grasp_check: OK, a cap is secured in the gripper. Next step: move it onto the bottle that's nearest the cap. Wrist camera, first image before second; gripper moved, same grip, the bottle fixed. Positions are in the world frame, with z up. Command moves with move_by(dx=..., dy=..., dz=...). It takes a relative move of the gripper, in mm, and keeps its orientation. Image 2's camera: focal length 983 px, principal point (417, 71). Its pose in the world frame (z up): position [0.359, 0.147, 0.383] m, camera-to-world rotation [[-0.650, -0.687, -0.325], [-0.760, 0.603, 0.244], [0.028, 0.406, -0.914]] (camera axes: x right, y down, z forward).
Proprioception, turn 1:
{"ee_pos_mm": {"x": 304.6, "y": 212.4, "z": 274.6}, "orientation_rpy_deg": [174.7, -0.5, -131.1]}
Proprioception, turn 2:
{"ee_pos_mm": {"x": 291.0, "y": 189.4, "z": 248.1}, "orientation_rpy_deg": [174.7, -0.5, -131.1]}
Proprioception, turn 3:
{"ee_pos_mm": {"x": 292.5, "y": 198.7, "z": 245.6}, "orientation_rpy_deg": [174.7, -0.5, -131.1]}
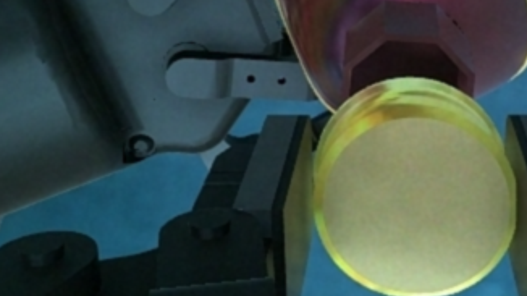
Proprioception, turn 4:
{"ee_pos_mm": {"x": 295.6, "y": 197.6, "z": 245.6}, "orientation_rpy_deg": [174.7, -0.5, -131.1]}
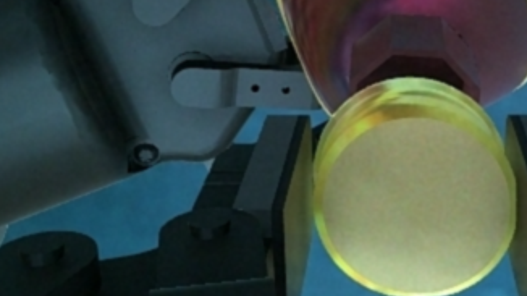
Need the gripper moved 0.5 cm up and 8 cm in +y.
move_by(dx=0.0, dy=80.0, dz=5.0)
